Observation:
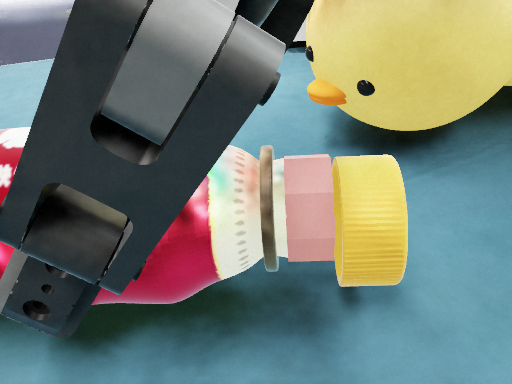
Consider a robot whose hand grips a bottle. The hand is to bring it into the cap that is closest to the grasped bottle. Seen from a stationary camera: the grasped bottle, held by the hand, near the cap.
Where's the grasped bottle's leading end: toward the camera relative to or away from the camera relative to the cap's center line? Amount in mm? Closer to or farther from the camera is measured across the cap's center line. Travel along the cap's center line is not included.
Hard to tell from this view: probably between 9.0 mm toward and 6.0 mm away. A closer look or another angle would help.
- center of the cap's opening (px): (336, 221)
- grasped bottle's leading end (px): (330, 205)
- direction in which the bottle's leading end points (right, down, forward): [1.00, -0.04, -0.08]
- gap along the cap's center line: 1.3 mm
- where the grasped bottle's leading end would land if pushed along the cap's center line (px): (335, 205)
